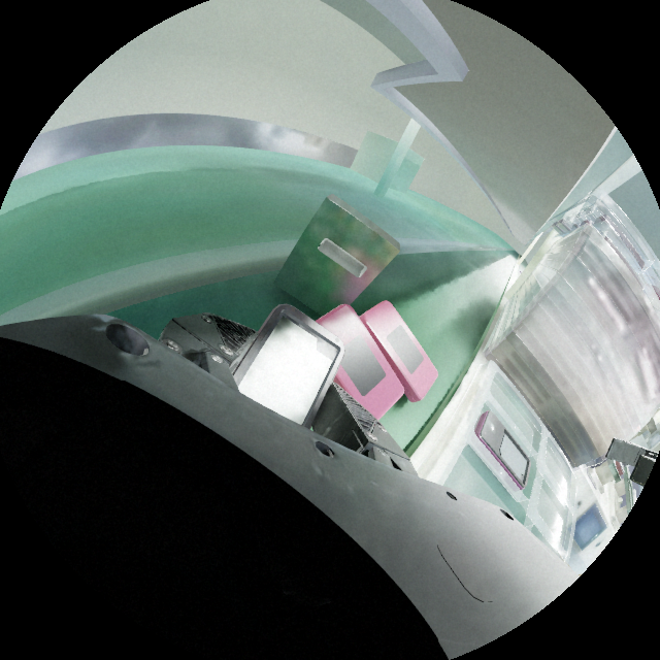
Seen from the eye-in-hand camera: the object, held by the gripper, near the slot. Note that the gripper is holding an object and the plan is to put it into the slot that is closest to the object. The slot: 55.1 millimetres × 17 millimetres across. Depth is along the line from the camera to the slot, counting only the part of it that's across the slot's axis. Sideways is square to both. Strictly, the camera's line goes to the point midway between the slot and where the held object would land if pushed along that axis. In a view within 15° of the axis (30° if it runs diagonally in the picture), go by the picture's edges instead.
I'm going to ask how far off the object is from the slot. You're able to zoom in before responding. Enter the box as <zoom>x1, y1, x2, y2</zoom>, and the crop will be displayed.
<zoom>240, 210, 510, 480</zoom>
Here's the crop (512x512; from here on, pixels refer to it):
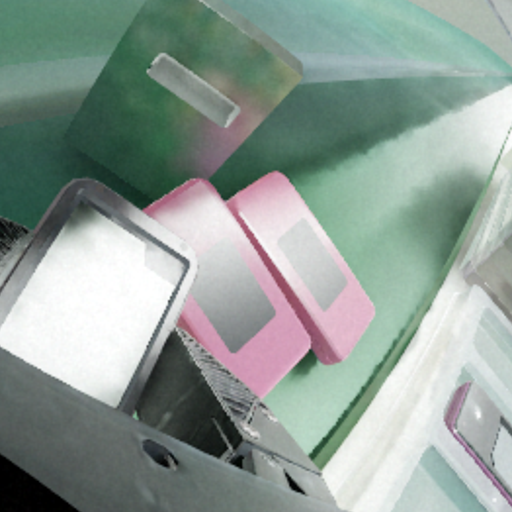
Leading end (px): [137, 217]
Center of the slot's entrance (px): [193, 90]
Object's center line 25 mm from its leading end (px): [104, 276]
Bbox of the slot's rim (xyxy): [145, 50, 242, 129]
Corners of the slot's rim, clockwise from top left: [160, 50], [242, 109], [224, 129], [145, 73]
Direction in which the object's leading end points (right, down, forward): [0.40, -0.77, 0.50]
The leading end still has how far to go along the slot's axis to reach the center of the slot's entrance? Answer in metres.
Can't tell exactly from this far: roughly 0.0980 to 0.1250 m. A closer look would settle it.
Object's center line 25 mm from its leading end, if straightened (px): [114, 267]
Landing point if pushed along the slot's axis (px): [198, 89]
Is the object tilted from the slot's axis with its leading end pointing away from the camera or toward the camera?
Toward
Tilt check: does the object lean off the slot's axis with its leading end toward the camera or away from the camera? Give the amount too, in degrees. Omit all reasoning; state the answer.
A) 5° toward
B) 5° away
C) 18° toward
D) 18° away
C
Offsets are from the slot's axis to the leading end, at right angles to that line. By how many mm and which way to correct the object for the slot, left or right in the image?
2.2 mm left
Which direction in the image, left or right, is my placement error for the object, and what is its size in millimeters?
Right, 2.2 mm
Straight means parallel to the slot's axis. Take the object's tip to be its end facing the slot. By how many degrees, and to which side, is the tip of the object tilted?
4° to the right
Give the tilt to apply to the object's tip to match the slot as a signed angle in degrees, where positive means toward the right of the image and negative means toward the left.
-4°
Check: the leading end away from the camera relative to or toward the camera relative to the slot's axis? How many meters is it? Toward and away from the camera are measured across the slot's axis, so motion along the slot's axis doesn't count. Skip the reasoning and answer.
0.0019 m toward
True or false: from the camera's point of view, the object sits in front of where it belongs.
True
